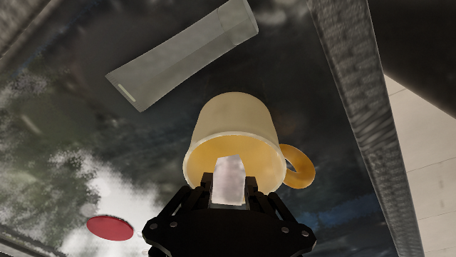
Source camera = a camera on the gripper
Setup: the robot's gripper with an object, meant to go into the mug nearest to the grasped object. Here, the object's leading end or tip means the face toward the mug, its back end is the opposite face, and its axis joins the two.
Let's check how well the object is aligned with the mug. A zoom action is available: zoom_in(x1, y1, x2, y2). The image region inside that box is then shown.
zoom_in(140, 80, 310, 250)
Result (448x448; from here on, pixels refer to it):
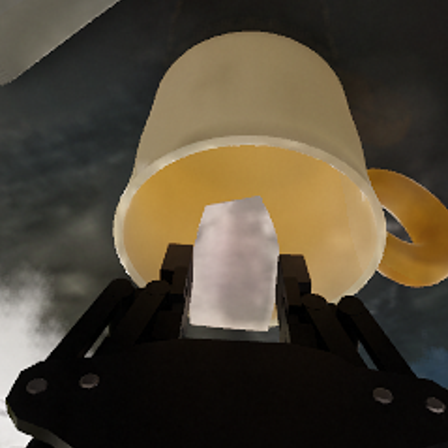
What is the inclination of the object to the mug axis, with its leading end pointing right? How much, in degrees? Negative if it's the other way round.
0
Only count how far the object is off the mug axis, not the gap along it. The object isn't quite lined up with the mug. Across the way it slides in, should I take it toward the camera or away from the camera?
away
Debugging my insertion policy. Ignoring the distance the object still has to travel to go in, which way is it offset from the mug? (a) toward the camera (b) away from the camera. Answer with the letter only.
a
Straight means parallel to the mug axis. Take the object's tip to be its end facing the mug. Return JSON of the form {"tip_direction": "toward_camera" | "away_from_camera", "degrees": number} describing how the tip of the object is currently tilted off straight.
{"tip_direction": "away_from_camera", "degrees": 6}
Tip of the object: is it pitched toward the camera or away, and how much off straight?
Away, 6°
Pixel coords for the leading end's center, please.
(237, 253)
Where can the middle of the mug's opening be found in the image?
(248, 247)
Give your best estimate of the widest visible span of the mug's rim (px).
255
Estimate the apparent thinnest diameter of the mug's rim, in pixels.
177
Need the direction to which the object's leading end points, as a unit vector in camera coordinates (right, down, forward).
[0.03, -0.48, 0.87]
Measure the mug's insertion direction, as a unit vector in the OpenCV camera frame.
[0.03, -0.58, 0.81]
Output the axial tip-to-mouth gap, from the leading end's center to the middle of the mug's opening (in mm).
4.0
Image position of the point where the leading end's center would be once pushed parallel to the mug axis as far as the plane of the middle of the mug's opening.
(237, 244)
